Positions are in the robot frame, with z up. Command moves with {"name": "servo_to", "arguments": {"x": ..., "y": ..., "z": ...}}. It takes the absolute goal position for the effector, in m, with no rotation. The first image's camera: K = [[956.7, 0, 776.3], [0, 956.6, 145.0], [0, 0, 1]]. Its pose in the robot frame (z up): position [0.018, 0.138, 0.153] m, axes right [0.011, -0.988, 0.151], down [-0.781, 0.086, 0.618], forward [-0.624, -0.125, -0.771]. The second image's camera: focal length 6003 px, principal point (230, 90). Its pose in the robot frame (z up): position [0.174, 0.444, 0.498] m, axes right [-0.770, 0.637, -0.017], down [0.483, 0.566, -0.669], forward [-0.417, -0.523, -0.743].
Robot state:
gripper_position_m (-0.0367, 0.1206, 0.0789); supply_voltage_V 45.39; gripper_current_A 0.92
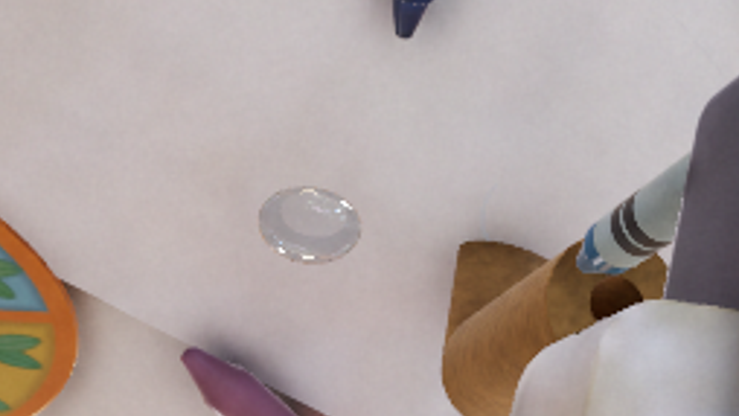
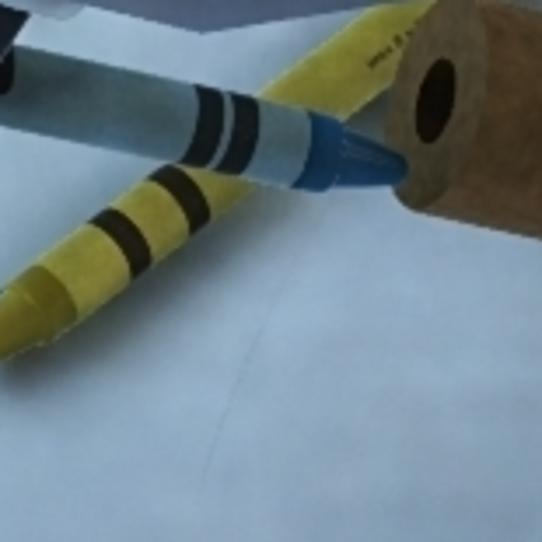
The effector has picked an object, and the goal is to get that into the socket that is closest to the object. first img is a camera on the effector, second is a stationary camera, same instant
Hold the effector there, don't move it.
{"name": "servo_to", "arguments": {"x": -0.0367, "y": 0.1206, "z": 0.0789}}

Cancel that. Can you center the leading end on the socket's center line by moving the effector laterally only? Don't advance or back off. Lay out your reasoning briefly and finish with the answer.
Now at (-0.0367, 0.1206, 0.0789)
Move by (-0.0052, -0.0054, 0.0031)
x: -0.0367 - 0.0052 = -0.0419
y: 0.1206 - 0.0054 = 0.1152
z: 0.0789 + 0.0031 = 0.0820
Answer: {"name": "servo_to", "arguments": {"x": -0.0419, "y": 0.1152, "z": 0.0820}}
